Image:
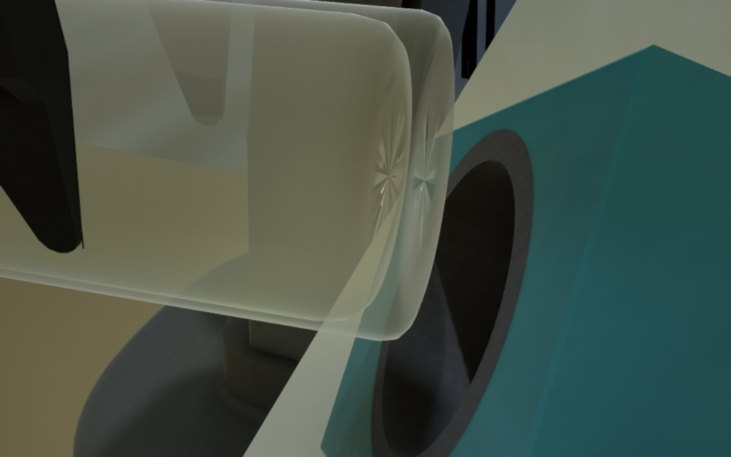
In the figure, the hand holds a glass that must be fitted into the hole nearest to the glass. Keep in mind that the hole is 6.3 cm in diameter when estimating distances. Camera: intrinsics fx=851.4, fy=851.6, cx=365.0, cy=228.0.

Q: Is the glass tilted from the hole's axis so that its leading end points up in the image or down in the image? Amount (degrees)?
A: Up, 11 deg
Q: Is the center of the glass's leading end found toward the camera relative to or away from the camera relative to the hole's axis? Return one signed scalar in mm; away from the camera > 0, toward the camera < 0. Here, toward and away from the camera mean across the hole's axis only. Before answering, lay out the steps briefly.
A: Leading end at [430, 181], hole at [440, 305]
Gap along the axis ≈ 13.4 mm
Pushed straight in, it lands at [494, 204]
Its miss has a component of 17.4 px toward the camera
Scale that way ≈ 1.59 px/mm
Offset = 17.4 / 1.59 = 10.9 mm
Final answer: -10.9
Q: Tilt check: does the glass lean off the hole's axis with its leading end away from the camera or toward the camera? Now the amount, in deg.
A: Toward, 23 deg
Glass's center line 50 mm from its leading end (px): [186, 150]
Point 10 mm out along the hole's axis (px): [396, 290]
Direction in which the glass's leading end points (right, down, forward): [0.97, 0.14, -0.21]
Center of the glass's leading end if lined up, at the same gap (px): [380, 285]
